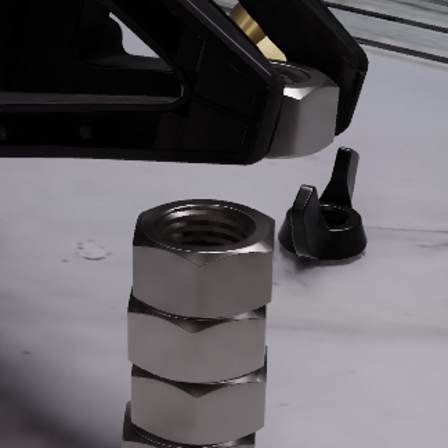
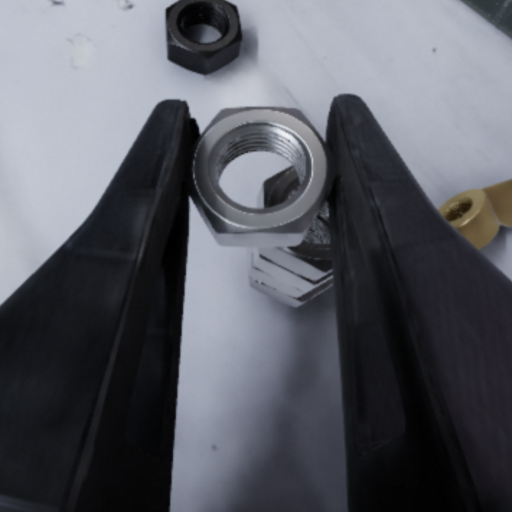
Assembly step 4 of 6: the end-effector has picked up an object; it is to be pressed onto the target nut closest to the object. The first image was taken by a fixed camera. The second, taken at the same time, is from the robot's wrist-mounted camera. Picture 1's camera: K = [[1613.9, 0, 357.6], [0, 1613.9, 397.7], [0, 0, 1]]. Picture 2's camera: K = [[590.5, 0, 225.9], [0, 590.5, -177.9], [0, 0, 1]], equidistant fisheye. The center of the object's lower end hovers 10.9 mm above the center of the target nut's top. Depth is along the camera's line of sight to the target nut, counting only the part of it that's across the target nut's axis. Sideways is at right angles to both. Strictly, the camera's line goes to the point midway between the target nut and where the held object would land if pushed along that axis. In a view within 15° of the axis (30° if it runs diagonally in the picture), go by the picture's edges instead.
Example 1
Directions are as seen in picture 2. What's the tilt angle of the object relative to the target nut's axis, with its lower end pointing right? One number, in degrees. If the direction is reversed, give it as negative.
5

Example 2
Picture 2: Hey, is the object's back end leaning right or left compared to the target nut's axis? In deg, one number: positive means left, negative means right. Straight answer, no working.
5

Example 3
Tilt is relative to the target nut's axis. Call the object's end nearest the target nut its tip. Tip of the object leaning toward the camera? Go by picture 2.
No

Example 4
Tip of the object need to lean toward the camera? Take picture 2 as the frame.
Yes
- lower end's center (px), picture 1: (255, 140)
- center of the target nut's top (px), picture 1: (207, 224)
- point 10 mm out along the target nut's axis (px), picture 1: (208, 168)
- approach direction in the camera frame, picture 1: [-0.07, 0.86, 0.50]
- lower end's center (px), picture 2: (259, 188)
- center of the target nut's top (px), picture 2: (322, 208)
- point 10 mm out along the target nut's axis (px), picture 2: (333, 192)
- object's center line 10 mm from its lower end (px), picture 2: (260, 170)
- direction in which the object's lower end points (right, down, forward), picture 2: [0.03, 0.81, 0.59]
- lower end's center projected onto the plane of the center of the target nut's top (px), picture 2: (252, 205)
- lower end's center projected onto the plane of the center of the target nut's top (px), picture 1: (253, 199)

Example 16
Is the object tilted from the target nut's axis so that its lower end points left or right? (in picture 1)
left

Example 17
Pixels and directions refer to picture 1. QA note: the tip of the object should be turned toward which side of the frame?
Right
